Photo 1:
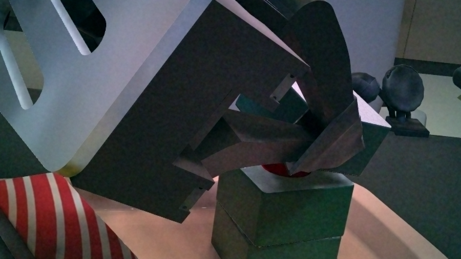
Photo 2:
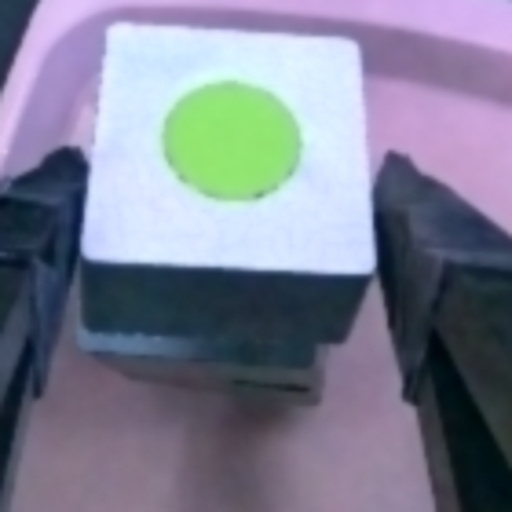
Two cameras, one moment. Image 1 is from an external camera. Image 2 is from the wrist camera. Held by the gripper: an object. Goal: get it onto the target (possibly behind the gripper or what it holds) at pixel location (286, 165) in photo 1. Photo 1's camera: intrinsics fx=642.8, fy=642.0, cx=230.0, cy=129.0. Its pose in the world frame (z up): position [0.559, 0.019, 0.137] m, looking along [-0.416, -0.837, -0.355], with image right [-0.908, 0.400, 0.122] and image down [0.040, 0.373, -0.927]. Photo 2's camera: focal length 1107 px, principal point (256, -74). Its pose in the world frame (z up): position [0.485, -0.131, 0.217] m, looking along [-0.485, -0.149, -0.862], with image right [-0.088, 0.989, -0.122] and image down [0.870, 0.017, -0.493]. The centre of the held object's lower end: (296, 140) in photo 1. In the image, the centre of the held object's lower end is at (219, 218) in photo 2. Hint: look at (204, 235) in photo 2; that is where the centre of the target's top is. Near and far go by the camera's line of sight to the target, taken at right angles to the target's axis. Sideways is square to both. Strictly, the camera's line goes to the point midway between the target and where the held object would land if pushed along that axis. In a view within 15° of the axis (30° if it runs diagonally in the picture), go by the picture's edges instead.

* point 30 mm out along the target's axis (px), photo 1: (299, 86)
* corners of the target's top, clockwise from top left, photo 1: (219, 147), (304, 142), (357, 184), (264, 192)
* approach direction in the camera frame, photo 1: [-0.12, 0.93, 0.35]
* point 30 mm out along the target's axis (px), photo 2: (167, 178)
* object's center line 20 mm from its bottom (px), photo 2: (231, 143)
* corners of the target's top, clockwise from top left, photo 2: (106, 117), (329, 127), (315, 370), (69, 351)
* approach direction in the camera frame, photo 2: [0.12, 0.49, 0.86]
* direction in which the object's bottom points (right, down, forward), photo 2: [-0.11, 0.69, 0.72]
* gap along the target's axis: 0.0117 m
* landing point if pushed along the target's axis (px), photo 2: (230, 238)
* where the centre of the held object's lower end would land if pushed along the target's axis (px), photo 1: (291, 170)
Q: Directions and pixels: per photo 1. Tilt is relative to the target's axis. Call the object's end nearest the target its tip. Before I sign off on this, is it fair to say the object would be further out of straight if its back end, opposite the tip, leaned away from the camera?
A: No
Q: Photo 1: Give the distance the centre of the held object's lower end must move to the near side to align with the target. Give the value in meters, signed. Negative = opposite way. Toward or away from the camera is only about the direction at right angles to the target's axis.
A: -0.0037
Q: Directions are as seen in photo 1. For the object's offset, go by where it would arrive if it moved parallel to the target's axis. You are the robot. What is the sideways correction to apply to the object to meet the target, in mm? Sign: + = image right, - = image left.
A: -2.0 mm
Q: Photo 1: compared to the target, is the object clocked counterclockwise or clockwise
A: counterclockwise
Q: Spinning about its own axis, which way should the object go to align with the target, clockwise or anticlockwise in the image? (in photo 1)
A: It should go clockwise.
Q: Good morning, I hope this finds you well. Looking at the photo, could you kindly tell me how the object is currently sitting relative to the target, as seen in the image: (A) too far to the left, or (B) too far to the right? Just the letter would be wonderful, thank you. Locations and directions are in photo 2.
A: B
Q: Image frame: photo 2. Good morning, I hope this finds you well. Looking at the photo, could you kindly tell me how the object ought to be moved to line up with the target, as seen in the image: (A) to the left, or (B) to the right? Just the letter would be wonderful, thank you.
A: A
